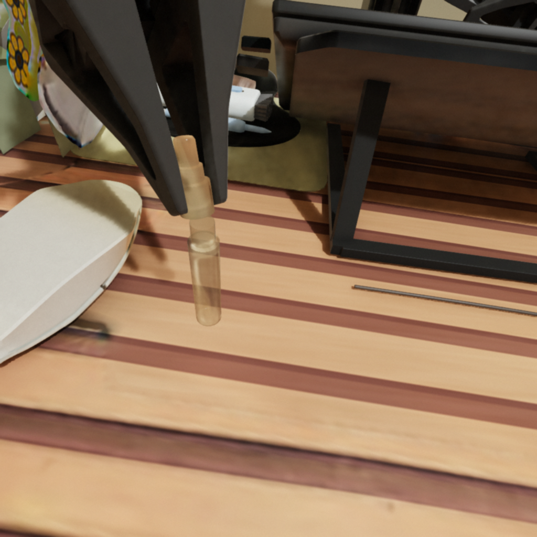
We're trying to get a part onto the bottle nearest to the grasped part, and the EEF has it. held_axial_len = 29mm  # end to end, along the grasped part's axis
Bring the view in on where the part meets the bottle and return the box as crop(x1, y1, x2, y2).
crop(140, 90, 300, 250)
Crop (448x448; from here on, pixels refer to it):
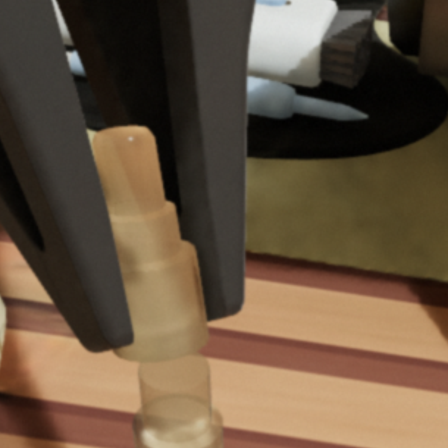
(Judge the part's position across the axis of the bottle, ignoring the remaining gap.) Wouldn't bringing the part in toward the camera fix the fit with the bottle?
Yes
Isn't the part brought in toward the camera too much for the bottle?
No
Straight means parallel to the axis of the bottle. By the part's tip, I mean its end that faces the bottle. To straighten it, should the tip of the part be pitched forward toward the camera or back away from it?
The tip should be pitched back away from the camera.
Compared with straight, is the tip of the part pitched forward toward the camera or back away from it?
The tip is pitched forward toward the camera.
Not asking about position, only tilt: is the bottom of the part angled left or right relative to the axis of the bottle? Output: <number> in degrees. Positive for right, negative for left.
+6
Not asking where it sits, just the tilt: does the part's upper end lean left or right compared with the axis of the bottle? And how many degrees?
left, 6°
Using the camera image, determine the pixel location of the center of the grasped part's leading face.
(161, 342)
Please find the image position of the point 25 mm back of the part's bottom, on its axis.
(128, 164)
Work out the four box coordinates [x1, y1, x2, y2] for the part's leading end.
[112, 322, 208, 362]
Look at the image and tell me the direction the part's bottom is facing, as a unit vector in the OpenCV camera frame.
[0.05, 0.83, 0.55]
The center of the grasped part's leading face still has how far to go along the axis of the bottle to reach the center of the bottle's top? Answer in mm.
4.5 mm
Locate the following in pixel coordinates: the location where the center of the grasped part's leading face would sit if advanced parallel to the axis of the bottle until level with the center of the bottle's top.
(162, 366)
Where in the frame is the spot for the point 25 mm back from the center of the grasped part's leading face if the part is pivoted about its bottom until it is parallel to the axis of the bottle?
(149, 181)
